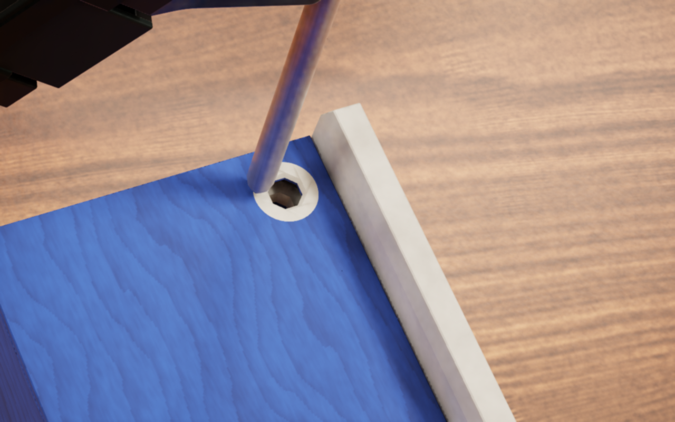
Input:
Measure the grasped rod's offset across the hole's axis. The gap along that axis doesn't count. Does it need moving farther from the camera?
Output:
Yes.
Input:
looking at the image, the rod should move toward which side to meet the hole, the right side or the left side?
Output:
the right side
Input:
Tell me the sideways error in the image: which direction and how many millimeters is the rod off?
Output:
Left, 7.4 mm
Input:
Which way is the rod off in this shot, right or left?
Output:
It's off to the left.
